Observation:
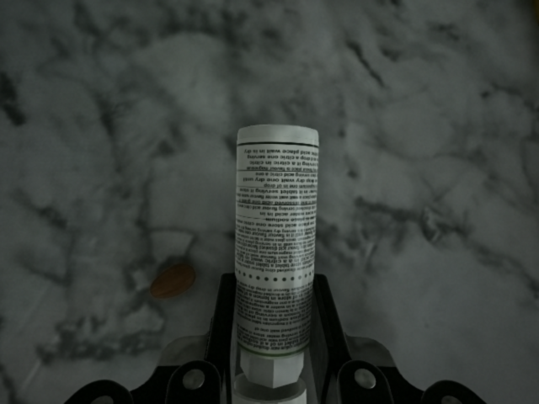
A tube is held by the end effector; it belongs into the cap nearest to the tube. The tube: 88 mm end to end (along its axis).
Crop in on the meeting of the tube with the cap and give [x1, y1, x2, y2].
[160, 114, 450, 404]
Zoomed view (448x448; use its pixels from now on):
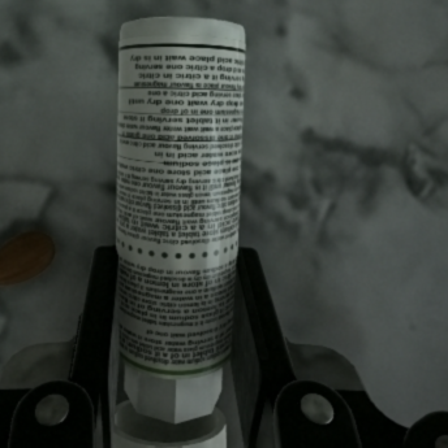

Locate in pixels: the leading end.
[172, 390]

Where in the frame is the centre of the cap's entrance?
[166, 417]

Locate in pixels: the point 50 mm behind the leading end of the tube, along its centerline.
[178, 189]

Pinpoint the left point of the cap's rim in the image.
[114, 416]

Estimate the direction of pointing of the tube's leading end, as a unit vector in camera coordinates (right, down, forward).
[-0.02, 1.00, 0.09]

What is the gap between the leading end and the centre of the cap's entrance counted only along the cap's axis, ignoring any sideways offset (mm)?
6 mm

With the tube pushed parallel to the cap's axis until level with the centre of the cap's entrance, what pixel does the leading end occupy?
[172, 416]

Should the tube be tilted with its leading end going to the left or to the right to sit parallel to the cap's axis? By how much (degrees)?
Right, 1°

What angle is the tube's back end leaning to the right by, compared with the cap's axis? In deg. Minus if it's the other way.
1

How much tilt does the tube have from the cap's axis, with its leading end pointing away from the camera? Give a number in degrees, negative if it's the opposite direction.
14
